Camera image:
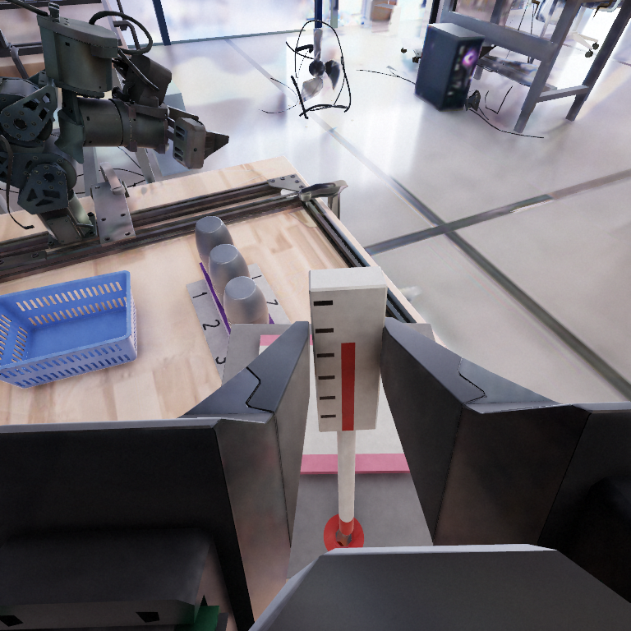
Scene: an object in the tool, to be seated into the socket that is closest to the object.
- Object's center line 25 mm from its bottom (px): [346, 505]
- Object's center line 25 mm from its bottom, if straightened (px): [350, 521]
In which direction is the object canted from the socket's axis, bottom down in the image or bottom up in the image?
Down
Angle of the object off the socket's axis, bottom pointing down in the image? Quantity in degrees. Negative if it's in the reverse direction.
15
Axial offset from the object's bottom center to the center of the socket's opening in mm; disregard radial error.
Can't tell exactly when looking along the axis: probably 4 to 28 mm. A look from the side would help.
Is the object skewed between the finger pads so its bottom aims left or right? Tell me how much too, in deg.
1 degree right
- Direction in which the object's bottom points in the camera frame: [0.05, 0.81, 0.58]
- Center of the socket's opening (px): [343, 536]
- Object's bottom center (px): [346, 531]
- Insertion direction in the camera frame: [-0.01, 0.64, 0.77]
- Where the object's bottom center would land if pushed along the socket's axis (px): [343, 537]
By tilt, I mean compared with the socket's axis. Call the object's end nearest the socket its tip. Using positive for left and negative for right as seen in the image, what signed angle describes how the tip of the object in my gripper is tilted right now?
-4°
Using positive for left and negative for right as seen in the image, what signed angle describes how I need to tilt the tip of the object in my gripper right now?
4°
